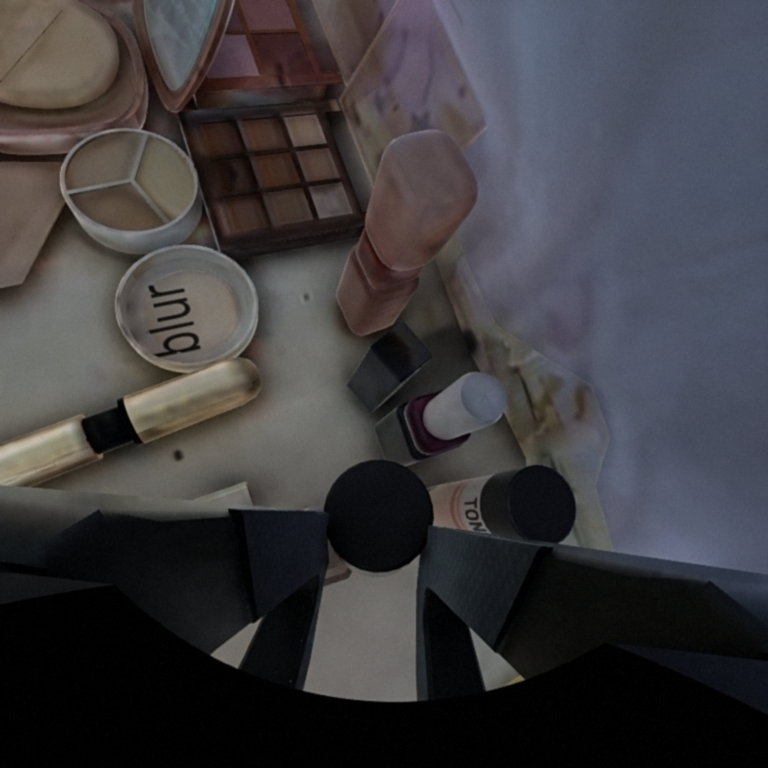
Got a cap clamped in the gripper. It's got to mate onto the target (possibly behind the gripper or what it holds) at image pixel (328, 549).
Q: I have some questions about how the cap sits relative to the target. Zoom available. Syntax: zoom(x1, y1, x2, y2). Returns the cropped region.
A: zoom(200, 380, 440, 620)
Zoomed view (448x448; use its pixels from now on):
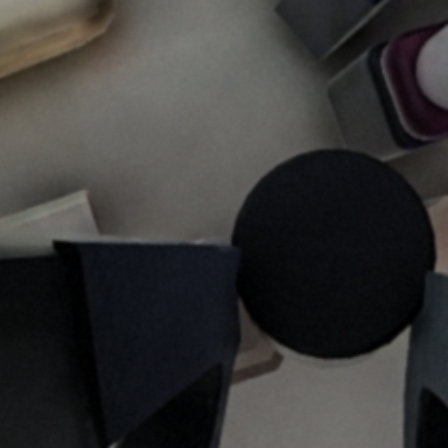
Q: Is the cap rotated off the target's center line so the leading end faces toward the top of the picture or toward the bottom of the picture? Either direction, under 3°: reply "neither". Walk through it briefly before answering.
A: Leading end at (329,273)
10 mm back along its center line: (332,258)
If it were straight, that would be at (352,275)
The difference has a component of 16.7 px toward the top of the picture
At about 10.31 px/mm, that's 16.7 / 10.31 = 1.6 mm
Its tail end leans asin(1.6 / 10) = 9° that way, so its leading end points toward the bottom of the picture
=> down
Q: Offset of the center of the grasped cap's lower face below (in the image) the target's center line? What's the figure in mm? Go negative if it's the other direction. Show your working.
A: Leading end at (329,273), target at (239,316)
Gap along the axis ≈ 9.9 mm
Pushed straight on, it lands at (310,272)
Its miss has a component of 43.0 px toward the top of the picture
Scale that way ≈ 8.76 px/mm
Offset = 43.0 / 8.76 = 4.9 mm
=> -4.9
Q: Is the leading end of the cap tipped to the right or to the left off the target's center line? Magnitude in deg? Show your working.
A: Leading end at (329,273)
10 mm back along its center line: (332,258)
If it were straight, that would be at (352,275)
The difference has a component of 19.4 px to the left
At about 9.59 px/mm, that's 19.4 / 9.59 = 2.0 mm
Its tail end leans asin(2.0 / 10) = 12° that way, so its leading end points to the right
=> right, 12°
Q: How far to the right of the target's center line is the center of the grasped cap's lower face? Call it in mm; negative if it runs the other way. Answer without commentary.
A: 8.5
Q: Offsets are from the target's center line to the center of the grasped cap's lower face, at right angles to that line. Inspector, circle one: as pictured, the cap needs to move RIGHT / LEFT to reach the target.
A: Left
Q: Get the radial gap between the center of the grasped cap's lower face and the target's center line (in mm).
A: 9.9 mm
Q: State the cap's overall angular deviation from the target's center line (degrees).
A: 15°
